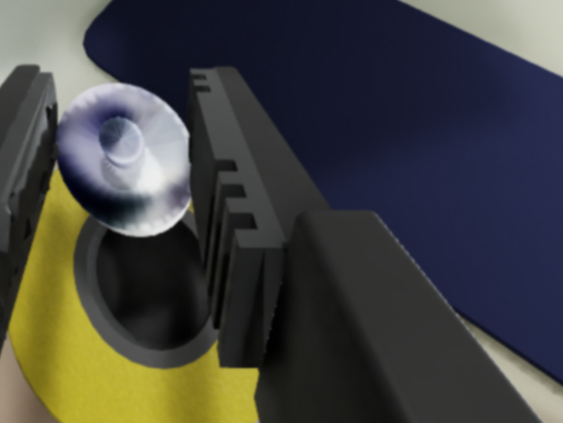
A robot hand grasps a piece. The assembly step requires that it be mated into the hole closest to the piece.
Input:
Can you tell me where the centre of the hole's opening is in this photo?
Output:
(148, 272)

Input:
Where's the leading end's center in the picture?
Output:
(129, 166)

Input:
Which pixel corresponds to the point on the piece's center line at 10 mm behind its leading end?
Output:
(128, 155)

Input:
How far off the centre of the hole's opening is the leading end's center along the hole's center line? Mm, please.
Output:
Hard to tell from nearly end-on: roughly 17 to 28 mm. A side view would help.

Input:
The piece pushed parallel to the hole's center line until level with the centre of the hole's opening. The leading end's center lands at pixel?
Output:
(145, 194)

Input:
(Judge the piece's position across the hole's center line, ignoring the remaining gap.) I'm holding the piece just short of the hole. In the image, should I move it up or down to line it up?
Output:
down

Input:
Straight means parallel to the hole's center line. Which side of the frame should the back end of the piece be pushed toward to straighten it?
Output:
Left

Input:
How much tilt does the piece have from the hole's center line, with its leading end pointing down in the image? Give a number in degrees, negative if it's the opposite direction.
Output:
-5

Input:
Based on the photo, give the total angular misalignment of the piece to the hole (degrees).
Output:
8
